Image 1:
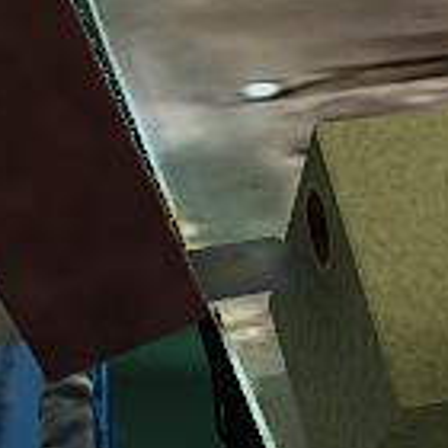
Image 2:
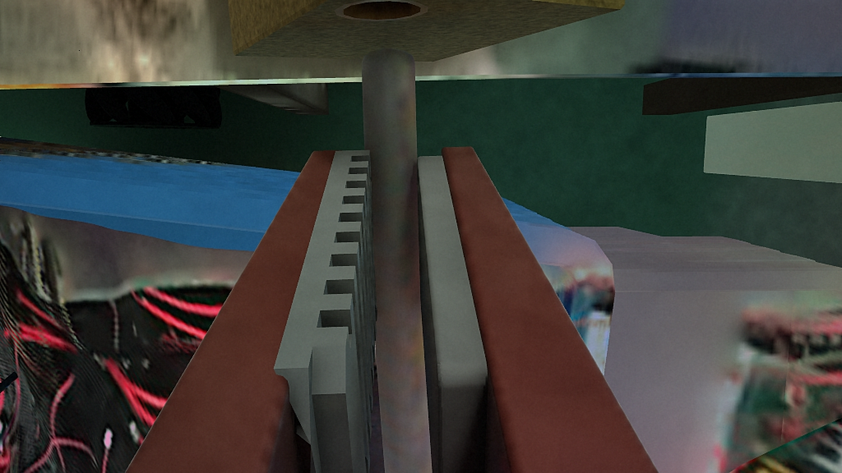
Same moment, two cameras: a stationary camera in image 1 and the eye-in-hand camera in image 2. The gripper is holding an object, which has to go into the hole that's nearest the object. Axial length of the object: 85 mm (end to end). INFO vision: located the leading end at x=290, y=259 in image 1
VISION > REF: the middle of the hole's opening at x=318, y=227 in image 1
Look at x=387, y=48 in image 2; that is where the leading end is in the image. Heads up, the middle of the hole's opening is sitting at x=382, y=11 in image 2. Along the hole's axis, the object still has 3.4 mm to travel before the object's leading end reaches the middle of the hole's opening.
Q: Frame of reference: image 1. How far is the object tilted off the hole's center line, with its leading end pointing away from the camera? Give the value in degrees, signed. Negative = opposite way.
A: -3
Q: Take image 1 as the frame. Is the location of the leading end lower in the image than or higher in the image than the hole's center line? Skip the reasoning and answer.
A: Lower
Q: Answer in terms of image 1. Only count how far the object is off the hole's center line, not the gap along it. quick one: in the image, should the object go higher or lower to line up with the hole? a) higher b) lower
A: a
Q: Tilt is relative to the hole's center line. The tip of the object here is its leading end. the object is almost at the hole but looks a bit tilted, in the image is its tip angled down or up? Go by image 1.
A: its tip is angled up.
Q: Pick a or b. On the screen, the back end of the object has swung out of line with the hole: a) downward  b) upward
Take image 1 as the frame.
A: a
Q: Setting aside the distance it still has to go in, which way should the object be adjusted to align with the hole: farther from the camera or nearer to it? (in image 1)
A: Nearer
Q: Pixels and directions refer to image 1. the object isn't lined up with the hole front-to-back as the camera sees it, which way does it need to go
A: forward, toward the camera
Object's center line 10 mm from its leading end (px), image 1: x=207, y=276
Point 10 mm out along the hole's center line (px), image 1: x=234, y=238
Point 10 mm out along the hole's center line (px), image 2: x=387, y=103
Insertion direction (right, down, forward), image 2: [-0.06, -0.99, -0.14]
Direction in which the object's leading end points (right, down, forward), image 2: [-0.05, -0.97, -0.23]
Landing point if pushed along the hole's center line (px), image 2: x=385, y=18
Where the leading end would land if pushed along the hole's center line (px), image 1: x=318, y=255
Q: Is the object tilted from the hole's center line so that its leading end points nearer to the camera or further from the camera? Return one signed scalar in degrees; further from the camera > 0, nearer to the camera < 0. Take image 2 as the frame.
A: -5
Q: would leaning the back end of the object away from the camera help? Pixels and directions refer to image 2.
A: no
